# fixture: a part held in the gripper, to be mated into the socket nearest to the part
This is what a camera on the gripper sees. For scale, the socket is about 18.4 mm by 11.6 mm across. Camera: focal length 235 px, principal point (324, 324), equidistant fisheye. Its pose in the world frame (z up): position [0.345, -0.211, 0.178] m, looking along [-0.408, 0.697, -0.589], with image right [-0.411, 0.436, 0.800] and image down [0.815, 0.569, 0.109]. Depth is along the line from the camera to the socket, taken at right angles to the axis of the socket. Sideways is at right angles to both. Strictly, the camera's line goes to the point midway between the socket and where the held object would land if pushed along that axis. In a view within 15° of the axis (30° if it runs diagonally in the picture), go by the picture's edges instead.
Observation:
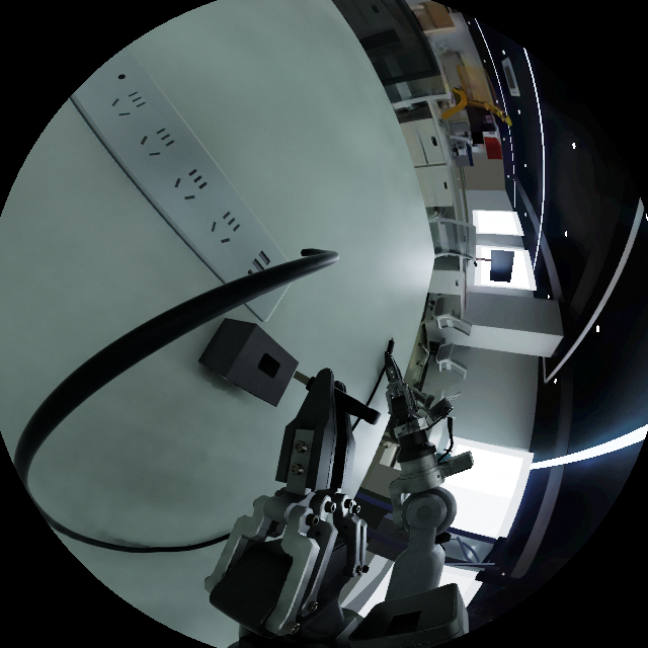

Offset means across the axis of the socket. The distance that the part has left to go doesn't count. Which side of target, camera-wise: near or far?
Far.
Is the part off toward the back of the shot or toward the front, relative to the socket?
Toward the back
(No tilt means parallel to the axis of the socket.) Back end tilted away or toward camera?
toward
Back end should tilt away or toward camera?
away
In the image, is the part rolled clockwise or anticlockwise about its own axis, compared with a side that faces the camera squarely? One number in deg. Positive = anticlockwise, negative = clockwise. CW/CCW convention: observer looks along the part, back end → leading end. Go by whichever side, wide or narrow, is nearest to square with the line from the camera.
3
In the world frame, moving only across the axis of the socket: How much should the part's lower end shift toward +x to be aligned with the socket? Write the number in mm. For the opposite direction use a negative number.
0.2
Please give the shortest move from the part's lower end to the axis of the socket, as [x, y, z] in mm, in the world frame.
[0.2, -1.6, 0.0]
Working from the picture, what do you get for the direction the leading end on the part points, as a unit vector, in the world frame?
[-0.16, 0.00, -0.99]
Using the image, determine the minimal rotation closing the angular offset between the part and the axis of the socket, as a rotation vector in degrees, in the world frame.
[0, -9, 0]
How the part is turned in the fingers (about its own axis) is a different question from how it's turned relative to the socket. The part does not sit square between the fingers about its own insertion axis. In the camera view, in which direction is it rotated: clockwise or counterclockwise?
Counterclockwise
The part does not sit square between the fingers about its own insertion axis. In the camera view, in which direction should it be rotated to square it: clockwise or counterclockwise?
Clockwise
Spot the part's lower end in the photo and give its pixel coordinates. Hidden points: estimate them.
(300, 376)
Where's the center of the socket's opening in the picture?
(269, 365)
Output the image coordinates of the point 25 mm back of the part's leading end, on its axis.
(331, 394)
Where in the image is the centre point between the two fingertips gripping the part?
(332, 373)
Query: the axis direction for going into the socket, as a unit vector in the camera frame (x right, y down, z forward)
[-0.80, -0.11, 0.59]
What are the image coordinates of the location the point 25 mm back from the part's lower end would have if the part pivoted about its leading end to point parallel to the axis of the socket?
(335, 387)
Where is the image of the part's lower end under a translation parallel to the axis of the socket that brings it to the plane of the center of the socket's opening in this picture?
(271, 366)
